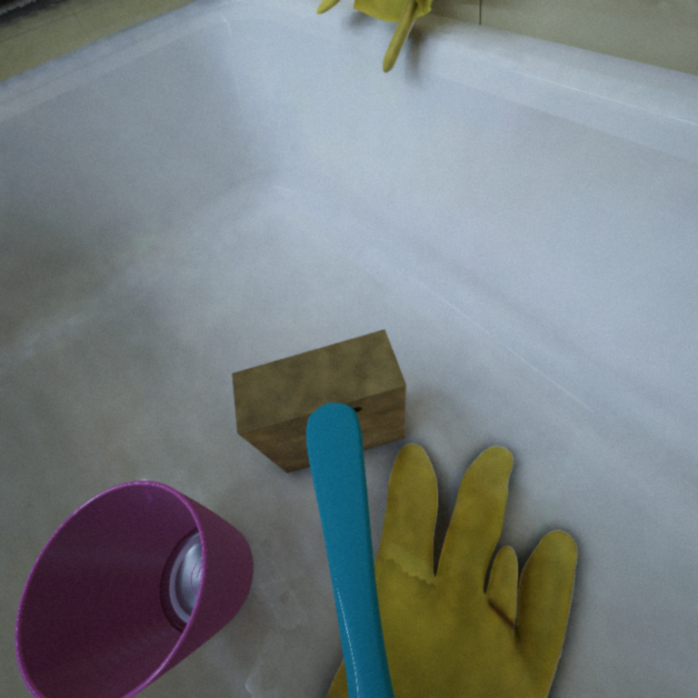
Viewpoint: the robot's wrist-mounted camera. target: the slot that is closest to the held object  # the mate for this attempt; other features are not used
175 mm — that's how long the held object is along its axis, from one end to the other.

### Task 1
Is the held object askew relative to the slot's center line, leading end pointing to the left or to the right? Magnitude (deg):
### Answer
5 deg right
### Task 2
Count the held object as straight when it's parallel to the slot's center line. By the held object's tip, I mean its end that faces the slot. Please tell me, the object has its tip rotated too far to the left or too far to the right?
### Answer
Too far to the right.
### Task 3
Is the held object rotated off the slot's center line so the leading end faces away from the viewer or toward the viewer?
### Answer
away
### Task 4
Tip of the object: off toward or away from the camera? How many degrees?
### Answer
Away, 14°
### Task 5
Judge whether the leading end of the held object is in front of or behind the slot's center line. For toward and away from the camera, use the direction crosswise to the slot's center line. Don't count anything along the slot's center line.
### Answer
in front
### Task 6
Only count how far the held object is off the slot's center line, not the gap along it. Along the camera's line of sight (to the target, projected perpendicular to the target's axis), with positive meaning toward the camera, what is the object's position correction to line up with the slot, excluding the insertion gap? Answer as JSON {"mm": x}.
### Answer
{"mm": -17.3}
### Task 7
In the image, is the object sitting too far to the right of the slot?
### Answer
No
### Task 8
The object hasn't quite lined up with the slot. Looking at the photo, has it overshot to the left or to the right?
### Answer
It has overshot to the left.
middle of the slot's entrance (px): (338, 414)
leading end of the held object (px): (329, 405)
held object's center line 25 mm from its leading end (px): (336, 454)
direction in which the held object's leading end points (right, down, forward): [-0.15, -0.68, 0.72]
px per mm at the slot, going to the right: 2.0
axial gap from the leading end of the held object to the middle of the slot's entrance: 1.7 mm
